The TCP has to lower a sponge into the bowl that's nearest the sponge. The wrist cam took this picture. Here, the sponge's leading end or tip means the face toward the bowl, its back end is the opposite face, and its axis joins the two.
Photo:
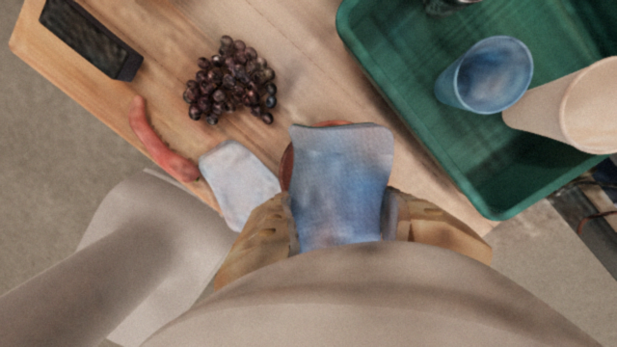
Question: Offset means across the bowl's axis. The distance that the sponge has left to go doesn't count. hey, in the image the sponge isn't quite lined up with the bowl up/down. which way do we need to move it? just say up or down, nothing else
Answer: down

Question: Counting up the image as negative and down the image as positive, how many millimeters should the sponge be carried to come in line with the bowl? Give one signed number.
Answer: +14.8 mm

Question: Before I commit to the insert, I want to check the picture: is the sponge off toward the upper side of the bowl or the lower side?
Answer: It's off toward the upper side in the picture.
